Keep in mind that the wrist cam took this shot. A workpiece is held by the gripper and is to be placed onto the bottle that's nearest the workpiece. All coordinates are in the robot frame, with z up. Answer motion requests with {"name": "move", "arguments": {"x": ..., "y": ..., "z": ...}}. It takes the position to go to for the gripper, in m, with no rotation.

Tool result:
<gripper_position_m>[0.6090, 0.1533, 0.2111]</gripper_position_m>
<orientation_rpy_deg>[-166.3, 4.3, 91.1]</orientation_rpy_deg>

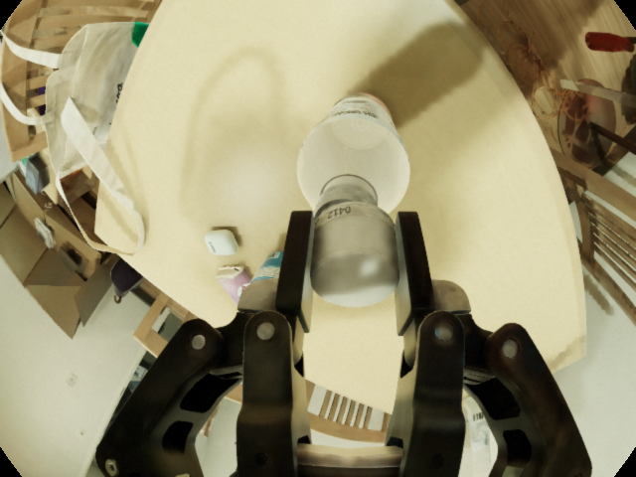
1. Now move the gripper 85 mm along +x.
{"name": "move", "arguments": {"x": 0.6940, "y": 0.1533, "z": 0.2111}}
